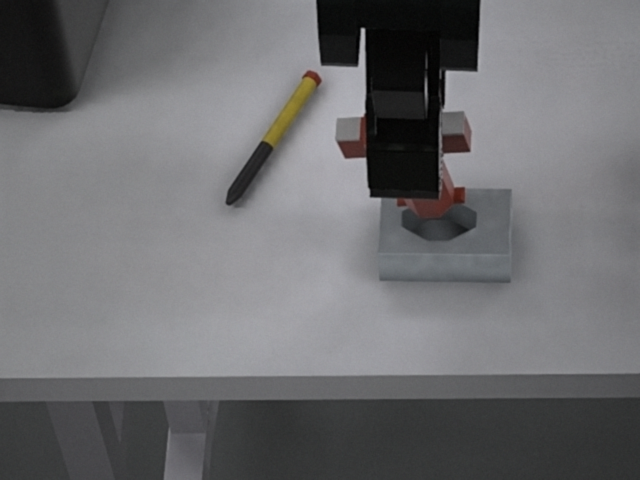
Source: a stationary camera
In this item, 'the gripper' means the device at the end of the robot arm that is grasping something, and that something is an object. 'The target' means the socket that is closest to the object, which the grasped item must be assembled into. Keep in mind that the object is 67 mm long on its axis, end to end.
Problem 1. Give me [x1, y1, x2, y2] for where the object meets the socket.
[340, 150, 520, 330]
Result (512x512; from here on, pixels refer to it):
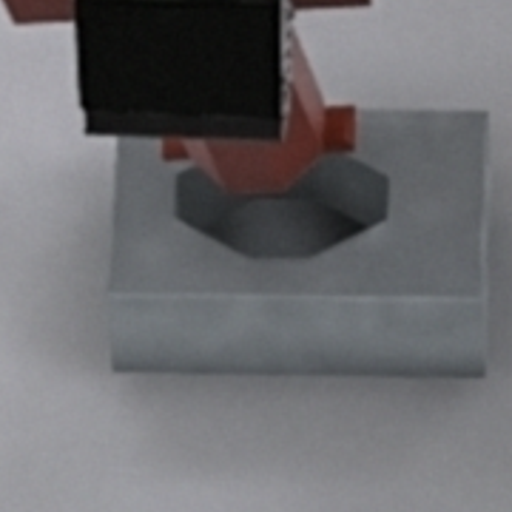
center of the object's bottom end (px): [262, 139]
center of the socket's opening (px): [281, 197]
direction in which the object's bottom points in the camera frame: [0.24, 0.42, 0.87]
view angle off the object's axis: 29°
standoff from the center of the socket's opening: 10.9 mm
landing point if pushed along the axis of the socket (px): [264, 184]
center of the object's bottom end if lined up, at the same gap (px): [278, 152]
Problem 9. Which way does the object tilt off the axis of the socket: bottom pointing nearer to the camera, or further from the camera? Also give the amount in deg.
further, 11°
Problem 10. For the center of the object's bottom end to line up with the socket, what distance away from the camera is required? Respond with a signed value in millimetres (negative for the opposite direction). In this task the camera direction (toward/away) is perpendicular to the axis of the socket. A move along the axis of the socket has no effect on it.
-2.6
